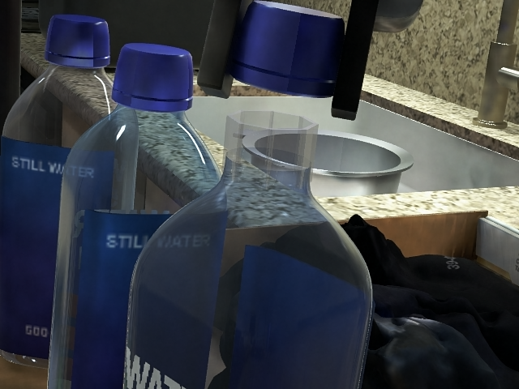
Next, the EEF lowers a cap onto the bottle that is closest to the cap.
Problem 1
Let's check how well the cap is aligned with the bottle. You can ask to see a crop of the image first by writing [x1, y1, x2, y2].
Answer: [190, 0, 400, 210]
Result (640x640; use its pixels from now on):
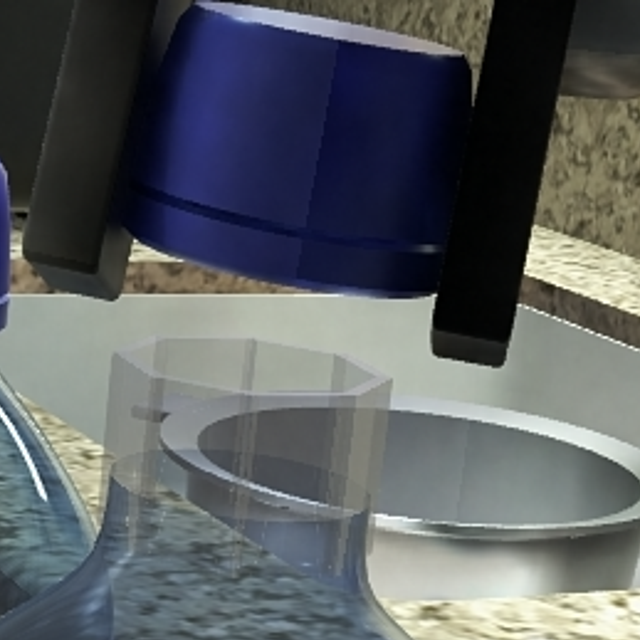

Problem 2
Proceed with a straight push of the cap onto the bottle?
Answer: No. Tilt the cap's upper end 5° to the left, pivoting on its bottom. Shift the cap 2 mm to the left and 2 mm toward the viewer. Then guide it straight on.

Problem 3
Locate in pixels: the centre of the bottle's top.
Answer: (252, 363)

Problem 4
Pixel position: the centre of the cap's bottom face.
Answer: (284, 260)

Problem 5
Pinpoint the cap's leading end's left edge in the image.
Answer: (117, 228)

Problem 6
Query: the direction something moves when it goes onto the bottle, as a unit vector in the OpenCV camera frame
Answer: [-0.10, 0.95, 0.30]

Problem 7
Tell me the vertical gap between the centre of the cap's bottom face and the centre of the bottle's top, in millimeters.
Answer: 10 mm

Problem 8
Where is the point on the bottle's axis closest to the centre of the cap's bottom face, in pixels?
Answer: (263, 262)

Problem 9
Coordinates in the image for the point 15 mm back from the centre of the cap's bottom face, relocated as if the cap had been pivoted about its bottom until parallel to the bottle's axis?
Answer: (301, 97)

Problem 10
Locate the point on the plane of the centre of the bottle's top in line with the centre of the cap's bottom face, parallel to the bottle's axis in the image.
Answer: (273, 361)
